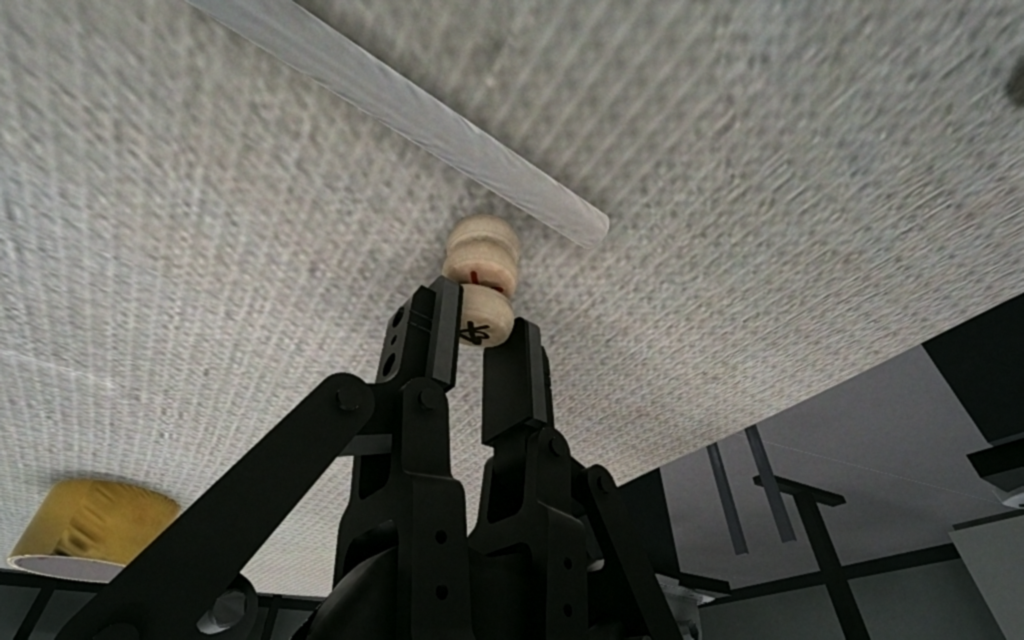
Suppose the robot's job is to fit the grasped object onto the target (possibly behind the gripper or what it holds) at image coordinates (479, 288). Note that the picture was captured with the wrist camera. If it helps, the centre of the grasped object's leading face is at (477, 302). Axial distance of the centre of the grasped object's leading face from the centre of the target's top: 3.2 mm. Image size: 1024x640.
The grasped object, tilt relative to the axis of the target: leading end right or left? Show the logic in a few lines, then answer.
Leading end at (477, 302)
10 mm back along its center line: (472, 328)
If it were straight, that would be at (476, 326)
The difference has a component of 3.9 px left
At about 3.18 px/mm, that's 3.9 / 3.18 = 1.2 mm
Its rear end leans asin(1.2 / 10) = 7° that way, so its leading end points right
Final answer: Right
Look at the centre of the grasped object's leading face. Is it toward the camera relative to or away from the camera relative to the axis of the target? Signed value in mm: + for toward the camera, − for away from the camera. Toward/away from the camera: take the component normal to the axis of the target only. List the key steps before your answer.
Leading end at (477, 302), target at (479, 288)
Gap along the axis ≈ 3.2 mm
Pushed straight on, it lands at (478, 294)
Its miss has a component of 6.3 px away from the camera
Scale that way ≈ 2.07 px/mm
Offset = 6.3 / 2.07 = 3.0 mm
Final answer: -3.0
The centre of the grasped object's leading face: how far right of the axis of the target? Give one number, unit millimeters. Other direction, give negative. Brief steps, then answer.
Leading end at (477, 302), target at (479, 288)
Gap along the axis ≈ 3.2 mm
Pushed straight on, it lands at (478, 294)
Its miss has a component of 0.7 px left
Scale that way ≈ 3.04 px/mm
Offset = 0.7 / 3.04 = 0.2 mm
Final answer: -0.2
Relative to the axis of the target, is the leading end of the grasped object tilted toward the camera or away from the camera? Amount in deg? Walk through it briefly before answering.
If it were straight, the grasped object would be seen about 48° from end-on
It's seen about 60° from end-on
Its rear end leans 60 - 48 = 12° away from the camera, so its leading end points toward the camera
Final answer: Toward, 12 degrees
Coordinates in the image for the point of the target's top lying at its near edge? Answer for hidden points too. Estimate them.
(481, 262)
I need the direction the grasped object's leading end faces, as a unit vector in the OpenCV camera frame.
[0.14, -0.87, 0.48]
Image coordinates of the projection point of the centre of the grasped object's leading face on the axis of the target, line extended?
(478, 295)
